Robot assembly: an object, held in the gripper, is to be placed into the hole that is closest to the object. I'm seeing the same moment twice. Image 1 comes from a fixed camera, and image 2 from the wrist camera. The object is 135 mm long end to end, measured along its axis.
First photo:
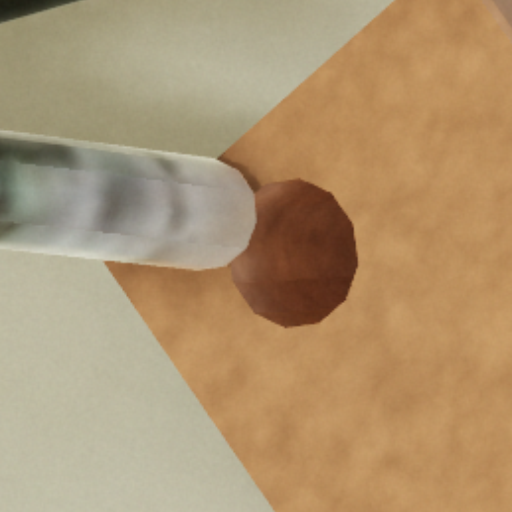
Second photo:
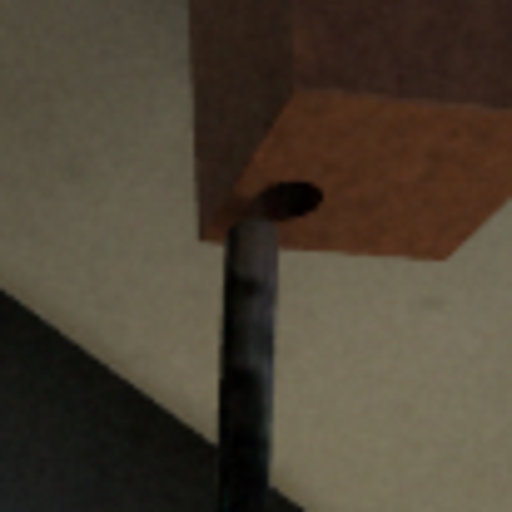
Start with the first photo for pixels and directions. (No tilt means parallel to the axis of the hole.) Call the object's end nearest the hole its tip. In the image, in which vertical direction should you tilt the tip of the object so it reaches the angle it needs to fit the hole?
Up

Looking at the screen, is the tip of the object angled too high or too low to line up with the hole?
Too low

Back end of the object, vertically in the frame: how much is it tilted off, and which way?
4.4°, up

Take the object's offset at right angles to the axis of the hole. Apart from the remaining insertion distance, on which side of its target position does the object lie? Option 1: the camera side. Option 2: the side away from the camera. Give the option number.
2

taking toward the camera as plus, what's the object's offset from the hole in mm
-4.4 mm

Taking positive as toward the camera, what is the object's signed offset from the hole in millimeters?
-4.4 mm

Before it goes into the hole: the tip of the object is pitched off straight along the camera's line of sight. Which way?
Toward the lens

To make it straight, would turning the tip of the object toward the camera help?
No

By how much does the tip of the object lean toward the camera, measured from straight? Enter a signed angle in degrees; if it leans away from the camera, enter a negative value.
2.2°

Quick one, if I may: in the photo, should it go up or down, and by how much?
Down, 3.1 mm
